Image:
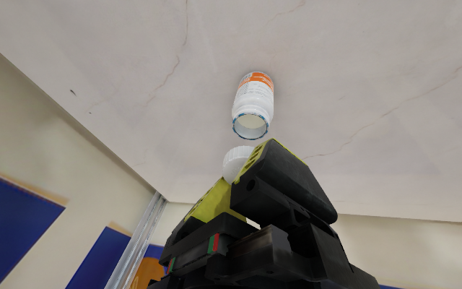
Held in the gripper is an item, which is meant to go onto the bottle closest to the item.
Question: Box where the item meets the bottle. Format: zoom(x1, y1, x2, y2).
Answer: zoom(180, 80, 300, 200)
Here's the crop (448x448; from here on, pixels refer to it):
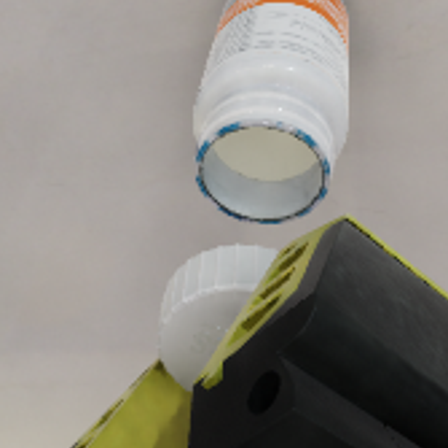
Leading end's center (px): (244, 309)
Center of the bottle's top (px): (260, 177)
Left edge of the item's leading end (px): (163, 299)
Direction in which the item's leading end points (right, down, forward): [0.10, -0.59, 0.80]
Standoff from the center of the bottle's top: 26.9 mm
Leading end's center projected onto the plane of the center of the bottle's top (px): (255, 233)
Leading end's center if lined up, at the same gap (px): (248, 254)

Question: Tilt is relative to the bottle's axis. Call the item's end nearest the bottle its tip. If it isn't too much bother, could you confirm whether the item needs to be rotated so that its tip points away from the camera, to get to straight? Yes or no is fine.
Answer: No

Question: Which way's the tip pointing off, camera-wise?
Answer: Away from the camera.

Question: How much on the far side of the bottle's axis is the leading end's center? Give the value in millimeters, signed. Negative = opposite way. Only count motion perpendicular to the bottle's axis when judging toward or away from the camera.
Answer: 21.3

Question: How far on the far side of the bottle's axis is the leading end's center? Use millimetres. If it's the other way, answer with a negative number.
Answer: 21.3

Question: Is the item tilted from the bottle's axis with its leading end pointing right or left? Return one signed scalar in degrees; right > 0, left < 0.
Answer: -4.1

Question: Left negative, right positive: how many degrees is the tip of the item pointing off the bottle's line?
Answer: -4.1°
